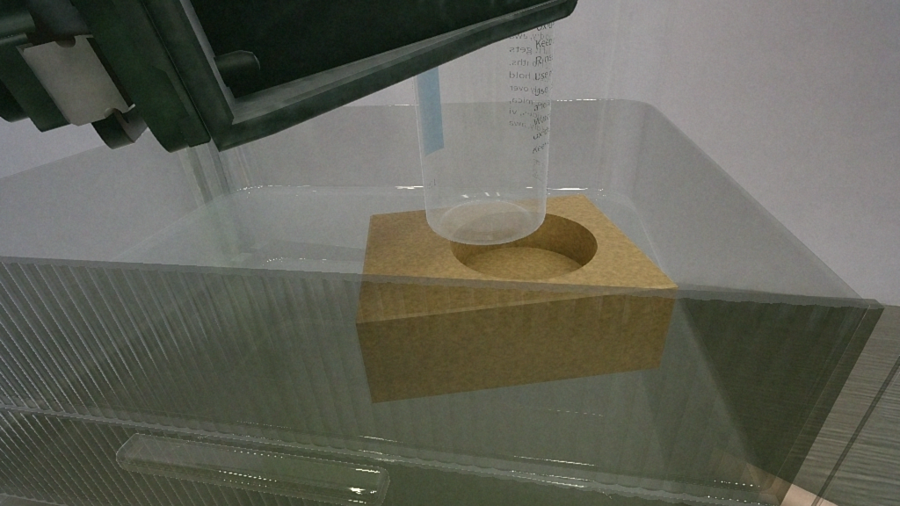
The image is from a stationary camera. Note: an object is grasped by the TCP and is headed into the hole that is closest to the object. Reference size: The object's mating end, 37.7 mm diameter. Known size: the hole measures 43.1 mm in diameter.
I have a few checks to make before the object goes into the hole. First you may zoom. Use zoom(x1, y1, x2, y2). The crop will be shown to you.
zoom(360, 0, 670, 310)
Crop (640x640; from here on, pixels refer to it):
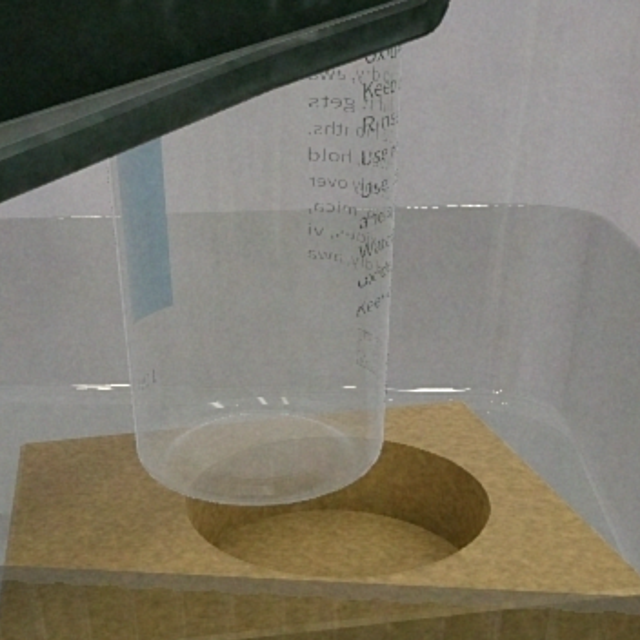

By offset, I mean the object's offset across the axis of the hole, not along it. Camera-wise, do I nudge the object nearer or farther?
nearer

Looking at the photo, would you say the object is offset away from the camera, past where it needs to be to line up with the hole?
Yes
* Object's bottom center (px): (258, 453)
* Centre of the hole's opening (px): (333, 496)
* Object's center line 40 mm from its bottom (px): (251, 184)
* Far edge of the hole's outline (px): (328, 435)
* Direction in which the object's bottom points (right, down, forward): [0.06, 0.86, 0.50]
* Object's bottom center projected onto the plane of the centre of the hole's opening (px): (259, 464)
